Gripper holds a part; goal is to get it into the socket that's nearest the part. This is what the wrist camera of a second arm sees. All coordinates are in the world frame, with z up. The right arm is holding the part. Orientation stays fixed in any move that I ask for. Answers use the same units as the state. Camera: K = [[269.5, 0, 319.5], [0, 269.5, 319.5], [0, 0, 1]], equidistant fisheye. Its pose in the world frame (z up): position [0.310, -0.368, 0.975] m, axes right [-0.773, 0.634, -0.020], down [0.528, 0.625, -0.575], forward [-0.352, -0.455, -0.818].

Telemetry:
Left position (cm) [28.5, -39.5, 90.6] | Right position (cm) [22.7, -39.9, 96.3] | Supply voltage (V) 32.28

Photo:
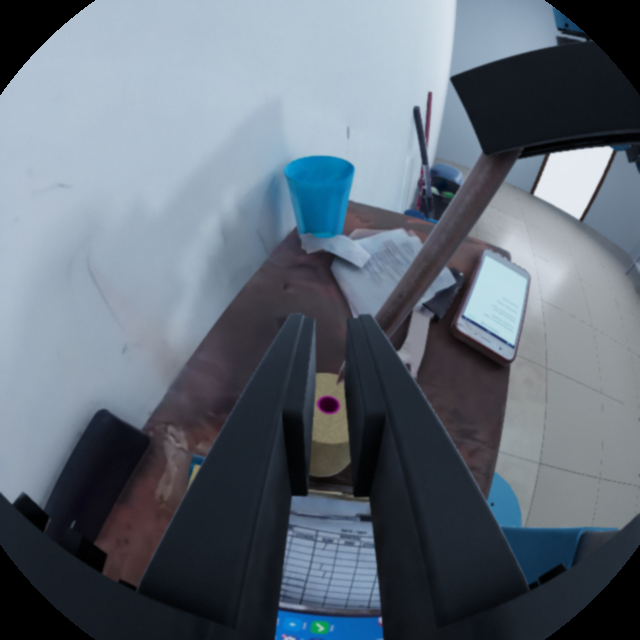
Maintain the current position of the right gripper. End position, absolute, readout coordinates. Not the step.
[22.7, -39.9, 96.3]
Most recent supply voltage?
32.28 V
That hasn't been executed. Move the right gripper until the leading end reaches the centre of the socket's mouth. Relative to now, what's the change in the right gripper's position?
[0.7, 0.2, -1.5]
